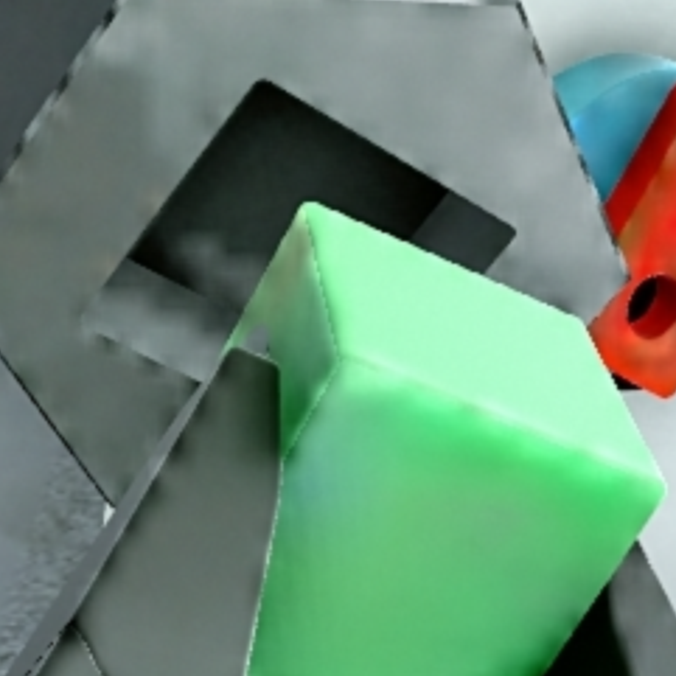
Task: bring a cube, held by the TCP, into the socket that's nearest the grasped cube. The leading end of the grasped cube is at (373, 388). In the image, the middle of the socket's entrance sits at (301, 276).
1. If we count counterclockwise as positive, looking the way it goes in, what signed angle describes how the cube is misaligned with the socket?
7.8°

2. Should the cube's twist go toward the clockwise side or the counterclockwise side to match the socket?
clockwise

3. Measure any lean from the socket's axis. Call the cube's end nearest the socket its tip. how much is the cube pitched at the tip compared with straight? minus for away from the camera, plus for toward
-7.4°

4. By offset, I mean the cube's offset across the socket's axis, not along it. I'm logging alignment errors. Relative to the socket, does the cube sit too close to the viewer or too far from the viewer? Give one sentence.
It sits too far from the viewer.

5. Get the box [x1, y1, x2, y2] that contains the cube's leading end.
[161, 194, 585, 558]

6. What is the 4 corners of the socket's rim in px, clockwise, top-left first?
(259, 74), (521, 231), (336, 447), (75, 322)

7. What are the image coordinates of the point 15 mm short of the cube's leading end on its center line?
(398, 483)

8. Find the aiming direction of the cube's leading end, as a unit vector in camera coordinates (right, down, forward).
[-0.17, -0.46, 0.87]

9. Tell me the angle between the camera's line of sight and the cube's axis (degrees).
30.4°

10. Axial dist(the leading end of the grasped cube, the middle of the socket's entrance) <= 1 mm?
no

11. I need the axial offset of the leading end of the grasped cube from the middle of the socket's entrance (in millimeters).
16.6 mm

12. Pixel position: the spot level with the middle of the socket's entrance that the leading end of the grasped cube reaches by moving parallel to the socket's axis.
(345, 283)

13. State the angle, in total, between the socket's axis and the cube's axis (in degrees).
7.4°
